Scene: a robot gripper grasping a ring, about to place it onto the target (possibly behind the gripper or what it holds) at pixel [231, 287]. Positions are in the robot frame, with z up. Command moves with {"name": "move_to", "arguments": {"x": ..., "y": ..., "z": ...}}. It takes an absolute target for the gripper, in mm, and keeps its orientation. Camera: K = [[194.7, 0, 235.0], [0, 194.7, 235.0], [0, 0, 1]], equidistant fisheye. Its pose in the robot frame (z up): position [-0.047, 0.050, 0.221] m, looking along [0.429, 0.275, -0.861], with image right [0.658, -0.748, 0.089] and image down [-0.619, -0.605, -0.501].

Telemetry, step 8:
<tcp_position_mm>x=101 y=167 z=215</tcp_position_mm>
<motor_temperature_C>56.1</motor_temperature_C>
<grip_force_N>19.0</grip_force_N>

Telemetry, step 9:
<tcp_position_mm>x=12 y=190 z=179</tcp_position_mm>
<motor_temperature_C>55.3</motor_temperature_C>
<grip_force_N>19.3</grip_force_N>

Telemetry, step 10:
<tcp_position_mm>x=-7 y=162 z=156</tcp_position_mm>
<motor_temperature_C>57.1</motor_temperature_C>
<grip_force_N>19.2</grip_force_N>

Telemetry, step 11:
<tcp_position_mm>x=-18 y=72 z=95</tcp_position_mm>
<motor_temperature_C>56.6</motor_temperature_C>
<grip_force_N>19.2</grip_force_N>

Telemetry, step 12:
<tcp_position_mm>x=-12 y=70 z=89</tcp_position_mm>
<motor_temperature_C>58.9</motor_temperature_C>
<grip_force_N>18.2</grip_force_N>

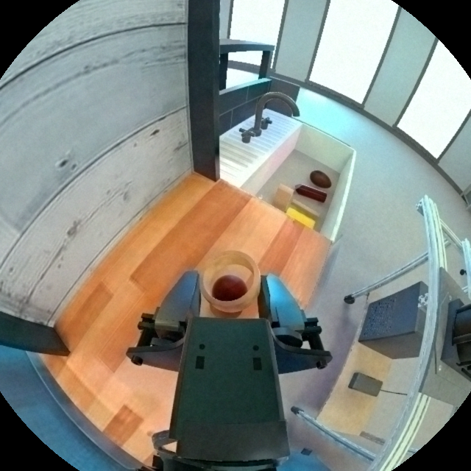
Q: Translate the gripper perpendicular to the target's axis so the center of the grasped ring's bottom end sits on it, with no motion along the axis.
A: {"name": "move_to", "arguments": {"x": -12, "y": 71, "z": 89}}
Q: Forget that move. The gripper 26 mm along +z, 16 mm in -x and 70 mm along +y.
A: {"name": "move_to", "arguments": {"x": -28, "y": 140, "z": 115}}
